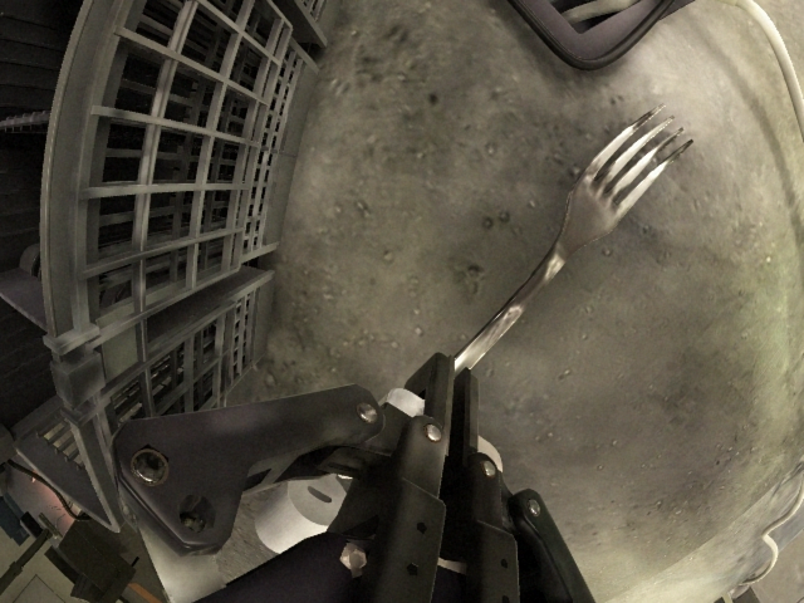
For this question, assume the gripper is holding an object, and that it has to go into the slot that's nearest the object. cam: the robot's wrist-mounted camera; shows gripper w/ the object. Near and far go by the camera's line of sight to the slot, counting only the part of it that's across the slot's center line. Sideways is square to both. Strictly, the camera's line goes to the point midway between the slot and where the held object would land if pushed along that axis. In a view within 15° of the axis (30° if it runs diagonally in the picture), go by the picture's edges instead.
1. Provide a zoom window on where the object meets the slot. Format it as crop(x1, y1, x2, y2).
crop(240, 400, 370, 530)
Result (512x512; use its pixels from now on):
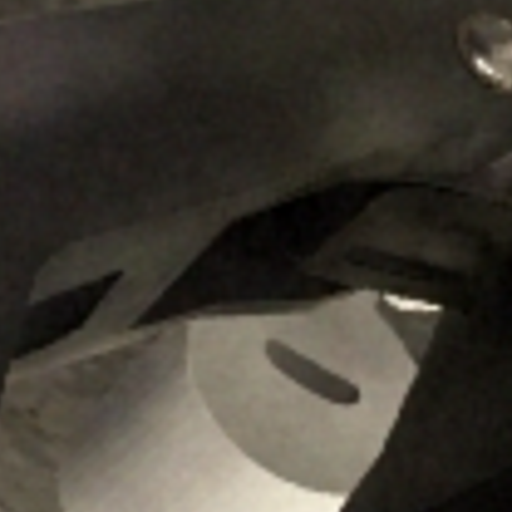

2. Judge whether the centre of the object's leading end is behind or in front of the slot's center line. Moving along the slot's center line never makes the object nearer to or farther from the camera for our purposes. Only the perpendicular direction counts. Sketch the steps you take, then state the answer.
Leading end at [394, 300], slot at [311, 375]
Gap along the axis ≈ 17.2 mm
Pushed straight in, it lands at [326, 362]
Its miss has a component of 19.9 px away from the viewer
Scale that way ≈ 5.59 px/mm
Offset = 19.9 / 5.59 = 3.6 mm
So: Behind

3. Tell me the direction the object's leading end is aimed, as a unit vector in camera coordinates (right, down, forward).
[-0.62, 0.74, 0.28]
